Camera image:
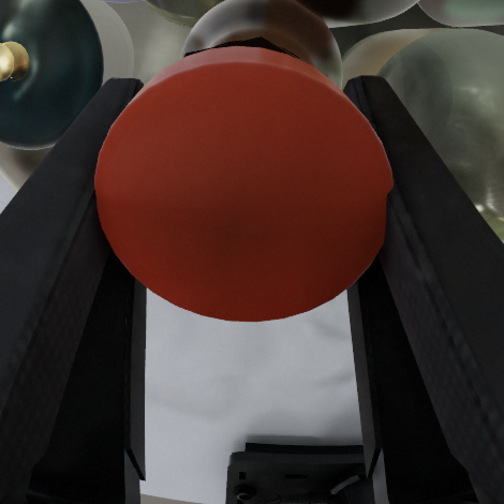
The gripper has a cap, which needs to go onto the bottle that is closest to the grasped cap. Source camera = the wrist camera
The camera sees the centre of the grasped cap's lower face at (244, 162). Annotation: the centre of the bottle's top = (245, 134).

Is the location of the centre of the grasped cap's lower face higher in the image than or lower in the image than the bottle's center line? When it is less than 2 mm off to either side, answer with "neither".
lower

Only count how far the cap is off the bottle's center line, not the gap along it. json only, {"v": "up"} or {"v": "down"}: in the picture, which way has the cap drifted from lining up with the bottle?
{"v": "down"}

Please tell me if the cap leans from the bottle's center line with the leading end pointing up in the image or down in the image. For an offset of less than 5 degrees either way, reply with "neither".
up

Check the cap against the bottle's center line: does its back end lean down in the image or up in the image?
down

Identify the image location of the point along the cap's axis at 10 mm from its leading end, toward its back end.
(245, 195)

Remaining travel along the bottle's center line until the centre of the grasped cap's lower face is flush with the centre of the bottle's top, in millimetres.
Unclear when looking along the axis: roughly 0 to 7 mm. A look from the side would help.

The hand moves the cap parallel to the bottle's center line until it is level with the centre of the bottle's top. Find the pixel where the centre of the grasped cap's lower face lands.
(245, 158)
